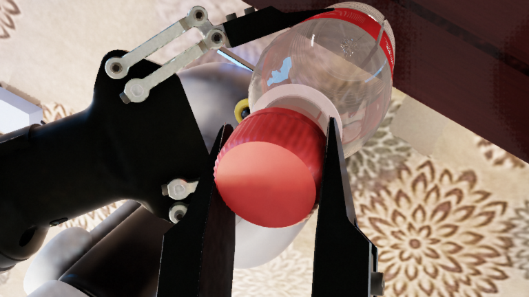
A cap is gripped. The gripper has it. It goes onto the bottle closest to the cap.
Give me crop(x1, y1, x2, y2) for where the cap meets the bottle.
crop(200, 30, 420, 250)
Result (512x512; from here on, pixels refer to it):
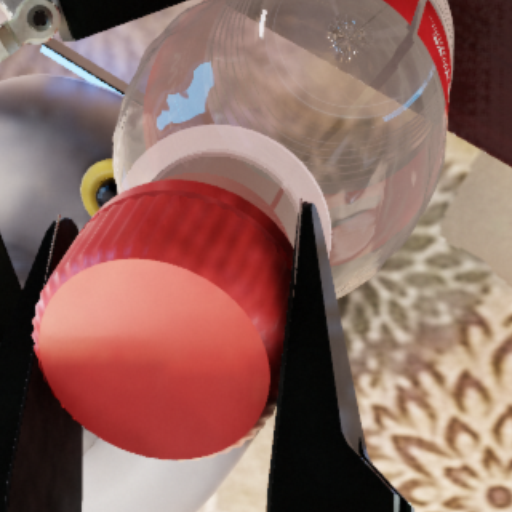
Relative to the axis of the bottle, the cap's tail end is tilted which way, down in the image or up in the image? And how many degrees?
Down, 7 deg
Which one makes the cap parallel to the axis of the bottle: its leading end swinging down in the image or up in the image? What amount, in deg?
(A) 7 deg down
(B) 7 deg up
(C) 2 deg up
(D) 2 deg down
A
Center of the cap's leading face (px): (187, 289)
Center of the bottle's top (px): (218, 235)
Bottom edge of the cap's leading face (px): (189, 386)
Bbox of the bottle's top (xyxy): [113, 128, 329, 337]
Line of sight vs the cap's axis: 33 deg
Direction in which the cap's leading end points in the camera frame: [0.27, -0.48, 0.84]
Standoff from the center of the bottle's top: 0.0209 m
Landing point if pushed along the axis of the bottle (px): (223, 235)
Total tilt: 7 deg
